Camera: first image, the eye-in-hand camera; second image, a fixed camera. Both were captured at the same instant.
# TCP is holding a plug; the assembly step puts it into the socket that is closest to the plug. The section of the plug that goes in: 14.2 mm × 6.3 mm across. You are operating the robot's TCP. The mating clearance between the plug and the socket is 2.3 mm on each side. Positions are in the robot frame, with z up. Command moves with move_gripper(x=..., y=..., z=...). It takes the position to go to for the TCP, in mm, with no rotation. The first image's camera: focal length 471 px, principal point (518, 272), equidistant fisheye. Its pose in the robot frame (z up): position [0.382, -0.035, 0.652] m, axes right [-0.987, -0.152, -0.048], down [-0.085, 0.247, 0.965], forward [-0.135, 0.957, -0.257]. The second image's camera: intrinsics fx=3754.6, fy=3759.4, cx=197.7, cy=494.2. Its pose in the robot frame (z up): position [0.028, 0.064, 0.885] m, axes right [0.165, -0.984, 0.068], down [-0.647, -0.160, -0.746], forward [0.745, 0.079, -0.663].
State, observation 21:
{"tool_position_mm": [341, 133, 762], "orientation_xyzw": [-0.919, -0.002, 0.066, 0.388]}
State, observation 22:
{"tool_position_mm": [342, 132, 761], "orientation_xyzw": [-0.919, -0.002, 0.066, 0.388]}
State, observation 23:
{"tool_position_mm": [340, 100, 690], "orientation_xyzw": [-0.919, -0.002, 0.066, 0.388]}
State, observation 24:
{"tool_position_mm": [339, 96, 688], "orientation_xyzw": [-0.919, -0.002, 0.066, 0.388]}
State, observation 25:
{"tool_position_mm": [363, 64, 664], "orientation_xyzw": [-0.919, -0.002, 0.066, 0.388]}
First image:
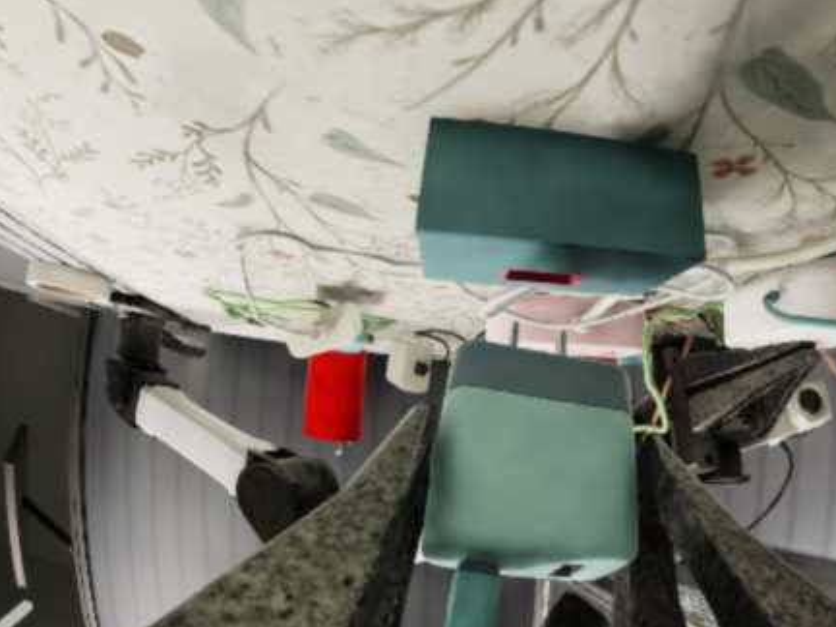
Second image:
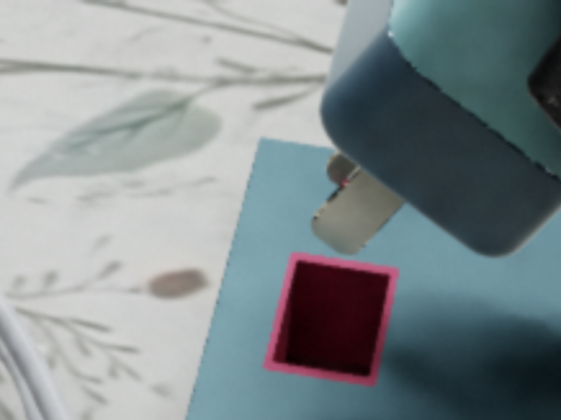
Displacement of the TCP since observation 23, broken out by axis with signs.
[23, -36, -26]
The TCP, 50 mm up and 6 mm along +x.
move_gripper(x=369, y=64, z=714)
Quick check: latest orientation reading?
[-0.919, -0.002, 0.066, 0.388]
